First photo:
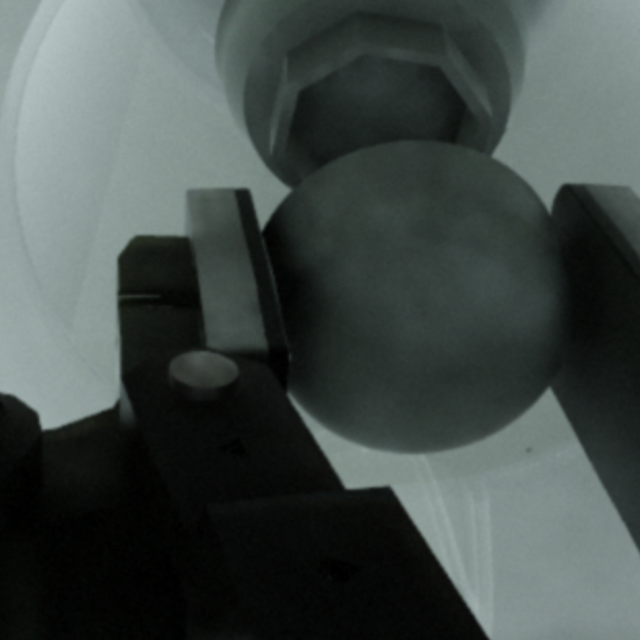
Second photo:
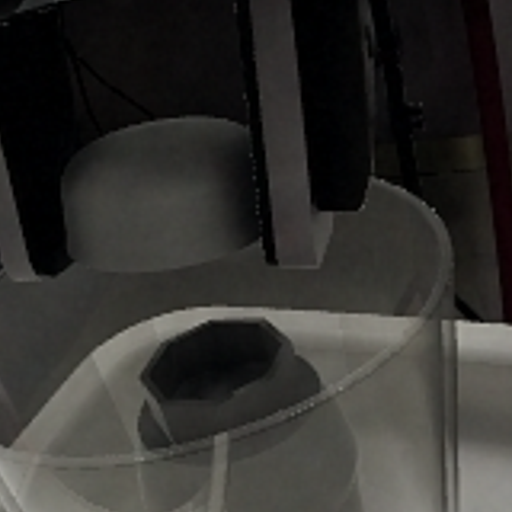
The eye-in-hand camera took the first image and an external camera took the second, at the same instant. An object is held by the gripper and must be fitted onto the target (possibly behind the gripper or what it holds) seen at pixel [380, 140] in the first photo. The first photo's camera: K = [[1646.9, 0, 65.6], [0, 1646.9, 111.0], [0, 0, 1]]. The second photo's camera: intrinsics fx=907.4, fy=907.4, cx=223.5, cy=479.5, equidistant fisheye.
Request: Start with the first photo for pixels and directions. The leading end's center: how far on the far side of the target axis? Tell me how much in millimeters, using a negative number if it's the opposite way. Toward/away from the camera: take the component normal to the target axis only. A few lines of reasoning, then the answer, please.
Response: The first photo: leading end at x=404, y=279, target at x=380, y=140
The second photo: leading end at x=172, y=223, target at x=213, y=359
Let g be the gap along the axis, d the offset away from the first photo's camera, and s the offset to the right in the first photo
s ≈ 0.7 mm
In the first photo it looks 14.2 mm out along the axis: 0.5 g + 0.87 d = 14.2
In the second photo it looks 20.4 mm out along the axis: 0.85 g - 0.52 d - 0.11 s = 20.4
Solving: g = 25.2 mm, d = 1.8 mm
So: 1.8

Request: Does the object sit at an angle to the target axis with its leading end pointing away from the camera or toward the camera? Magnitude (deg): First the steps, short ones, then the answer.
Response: If it were straight, the object would be seen about 35° from end-on
It's seen about 33° from end-on
Its tail end leans 35 - 33 = 2° toward the camera, so its leading end points away from the camera
So: Away, 2°

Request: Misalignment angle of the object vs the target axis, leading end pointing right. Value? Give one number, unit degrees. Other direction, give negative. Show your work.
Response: Leading end at x=404, y=279
10 mm back along its center line: x=423, y=333
If it were straight, that would be at x=412, y=338
The difference has a component of 11.5 px right
At about 10.72 px/mm, that's 11.5 / 10.72 = 1.1 mm
Its tail end leans asin(1.1 / 10) = 6° that way, so its leading end points left
So: -6
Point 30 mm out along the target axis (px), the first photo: x=398, y=291
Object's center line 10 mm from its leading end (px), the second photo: x=160, y=158
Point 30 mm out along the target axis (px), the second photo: x=159, y=190
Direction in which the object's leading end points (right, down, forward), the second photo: [0.14, 0.77, 0.62]
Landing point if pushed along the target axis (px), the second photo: x=217, y=365
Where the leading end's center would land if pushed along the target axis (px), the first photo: x=388, y=153
